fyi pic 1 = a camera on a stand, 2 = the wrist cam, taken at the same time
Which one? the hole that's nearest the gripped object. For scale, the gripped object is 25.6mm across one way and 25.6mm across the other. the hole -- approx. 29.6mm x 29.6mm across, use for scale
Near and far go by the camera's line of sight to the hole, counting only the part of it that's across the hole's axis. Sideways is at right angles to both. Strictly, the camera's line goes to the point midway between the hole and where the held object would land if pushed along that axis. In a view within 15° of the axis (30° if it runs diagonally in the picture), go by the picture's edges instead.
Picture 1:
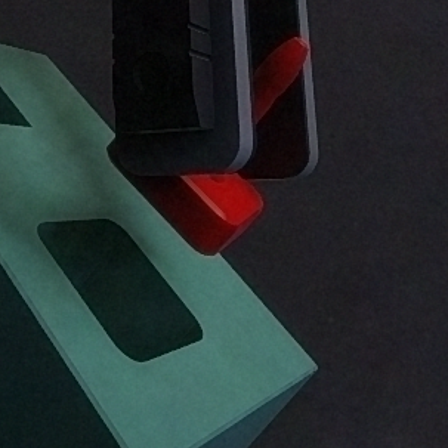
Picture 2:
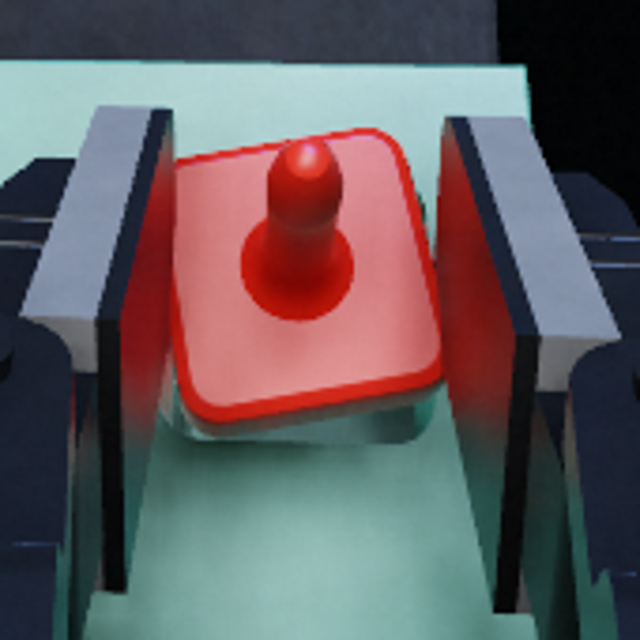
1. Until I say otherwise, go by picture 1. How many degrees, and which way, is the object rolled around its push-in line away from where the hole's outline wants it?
11.2° counterclockwise.
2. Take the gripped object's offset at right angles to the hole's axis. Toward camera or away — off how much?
1.5 mm away from the camera.
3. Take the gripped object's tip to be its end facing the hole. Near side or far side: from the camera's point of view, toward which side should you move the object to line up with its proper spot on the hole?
Near side
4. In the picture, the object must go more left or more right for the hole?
More right
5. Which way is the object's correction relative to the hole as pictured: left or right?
Right
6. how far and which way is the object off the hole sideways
2.7 mm left
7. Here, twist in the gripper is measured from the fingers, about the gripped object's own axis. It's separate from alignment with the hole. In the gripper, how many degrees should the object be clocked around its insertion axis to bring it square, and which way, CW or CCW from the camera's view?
11.9° CW
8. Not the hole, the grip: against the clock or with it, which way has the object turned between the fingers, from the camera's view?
against
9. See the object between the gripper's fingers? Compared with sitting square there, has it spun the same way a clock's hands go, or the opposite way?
It has spun the opposite way to a clock's hands, by 11.9°.
